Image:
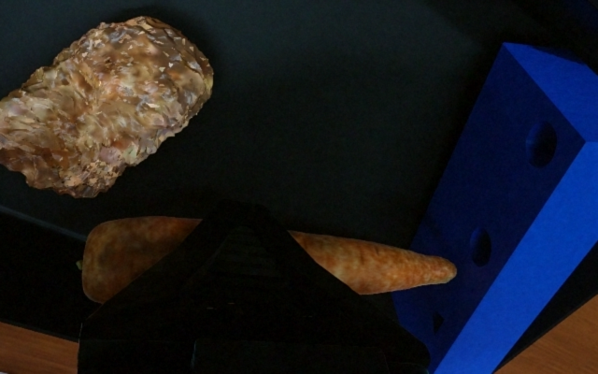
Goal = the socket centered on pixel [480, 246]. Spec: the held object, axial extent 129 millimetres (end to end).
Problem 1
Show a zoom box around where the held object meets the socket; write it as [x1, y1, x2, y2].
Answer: [320, 154, 540, 374]
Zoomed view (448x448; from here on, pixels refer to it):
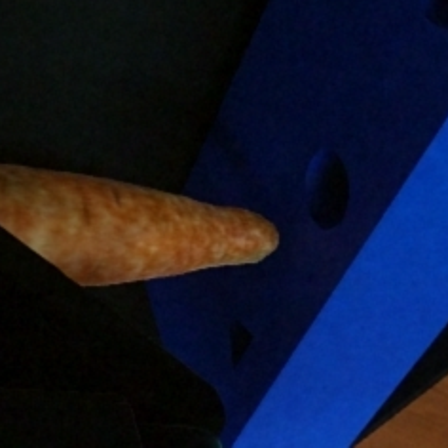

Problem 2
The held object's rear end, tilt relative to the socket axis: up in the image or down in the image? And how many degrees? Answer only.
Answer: Up, 0.6°

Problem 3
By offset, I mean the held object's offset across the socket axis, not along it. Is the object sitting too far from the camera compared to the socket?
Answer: Yes

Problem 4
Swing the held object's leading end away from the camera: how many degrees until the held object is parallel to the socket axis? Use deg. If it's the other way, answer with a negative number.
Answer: -5.8

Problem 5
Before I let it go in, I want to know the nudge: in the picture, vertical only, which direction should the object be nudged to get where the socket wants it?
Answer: Up
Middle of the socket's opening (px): (326,188)
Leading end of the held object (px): (276,237)
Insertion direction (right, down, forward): [0.98, 0.05, 0.19]
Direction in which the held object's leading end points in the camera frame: [0.95, 0.07, 0.29]
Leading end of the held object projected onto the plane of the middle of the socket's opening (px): (284,237)
